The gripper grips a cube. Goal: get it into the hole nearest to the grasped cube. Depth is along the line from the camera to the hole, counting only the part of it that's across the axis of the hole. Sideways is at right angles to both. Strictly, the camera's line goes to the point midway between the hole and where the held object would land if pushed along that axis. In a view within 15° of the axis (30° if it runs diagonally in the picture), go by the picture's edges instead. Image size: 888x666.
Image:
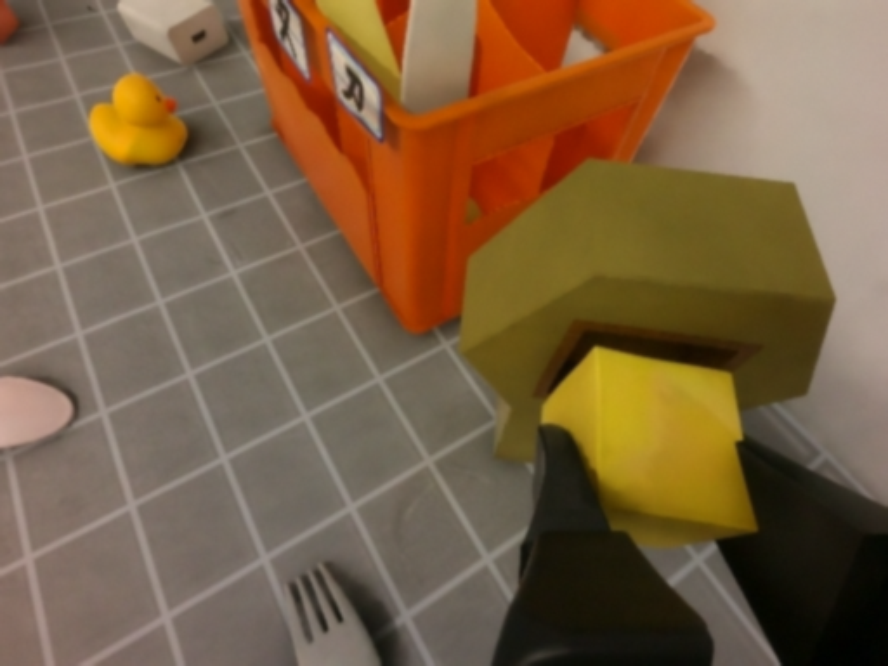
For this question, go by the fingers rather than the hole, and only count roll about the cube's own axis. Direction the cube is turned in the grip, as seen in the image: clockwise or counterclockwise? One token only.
clockwise

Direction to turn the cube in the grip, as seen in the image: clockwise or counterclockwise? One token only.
counterclockwise

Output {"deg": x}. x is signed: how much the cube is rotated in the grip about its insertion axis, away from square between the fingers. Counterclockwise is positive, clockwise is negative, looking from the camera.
{"deg": -9}

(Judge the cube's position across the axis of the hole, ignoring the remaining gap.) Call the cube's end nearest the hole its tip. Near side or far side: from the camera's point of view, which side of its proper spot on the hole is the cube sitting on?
Near side

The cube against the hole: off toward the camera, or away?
toward the camera

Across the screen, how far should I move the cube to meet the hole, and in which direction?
1.6 mm to the right

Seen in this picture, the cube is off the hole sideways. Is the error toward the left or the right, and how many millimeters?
Toward the left, 1.6 mm

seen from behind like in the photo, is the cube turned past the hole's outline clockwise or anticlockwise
clockwise

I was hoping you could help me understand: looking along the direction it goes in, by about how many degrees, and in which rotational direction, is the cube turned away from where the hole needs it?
7° clockwise
